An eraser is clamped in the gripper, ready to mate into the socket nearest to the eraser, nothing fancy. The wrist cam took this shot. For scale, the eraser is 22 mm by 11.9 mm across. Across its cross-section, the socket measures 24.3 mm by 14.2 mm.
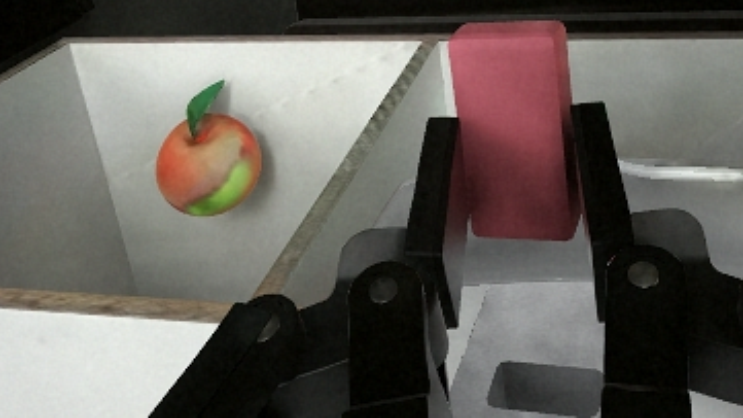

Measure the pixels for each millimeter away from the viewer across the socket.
3.4
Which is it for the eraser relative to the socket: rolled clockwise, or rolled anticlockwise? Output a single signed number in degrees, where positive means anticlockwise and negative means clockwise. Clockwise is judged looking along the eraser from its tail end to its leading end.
-1.2
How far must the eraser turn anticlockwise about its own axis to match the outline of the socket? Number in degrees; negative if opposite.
1.2
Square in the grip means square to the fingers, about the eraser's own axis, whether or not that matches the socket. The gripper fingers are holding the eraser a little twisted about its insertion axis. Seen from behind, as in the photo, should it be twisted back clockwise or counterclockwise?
Counterclockwise
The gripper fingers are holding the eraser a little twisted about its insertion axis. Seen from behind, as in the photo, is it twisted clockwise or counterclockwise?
Clockwise
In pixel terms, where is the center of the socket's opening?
(545, 388)
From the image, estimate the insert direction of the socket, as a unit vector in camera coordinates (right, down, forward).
[0.11, 0.93, 0.36]
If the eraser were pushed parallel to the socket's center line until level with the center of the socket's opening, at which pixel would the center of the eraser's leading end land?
(542, 366)
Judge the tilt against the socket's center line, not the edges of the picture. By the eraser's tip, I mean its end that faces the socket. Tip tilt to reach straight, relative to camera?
4.1° away from the camera.
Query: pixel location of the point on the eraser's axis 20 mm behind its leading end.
(518, 140)
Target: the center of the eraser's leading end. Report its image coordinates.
(527, 228)
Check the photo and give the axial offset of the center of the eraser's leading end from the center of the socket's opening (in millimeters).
36
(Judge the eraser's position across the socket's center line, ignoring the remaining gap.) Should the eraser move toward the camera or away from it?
toward
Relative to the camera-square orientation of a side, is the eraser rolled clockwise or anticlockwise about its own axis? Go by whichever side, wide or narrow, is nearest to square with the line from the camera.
Clockwise
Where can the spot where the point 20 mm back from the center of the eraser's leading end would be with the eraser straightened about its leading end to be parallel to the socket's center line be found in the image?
(518, 143)
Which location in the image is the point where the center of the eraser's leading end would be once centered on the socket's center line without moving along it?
(531, 246)
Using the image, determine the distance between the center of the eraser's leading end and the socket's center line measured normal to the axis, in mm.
7
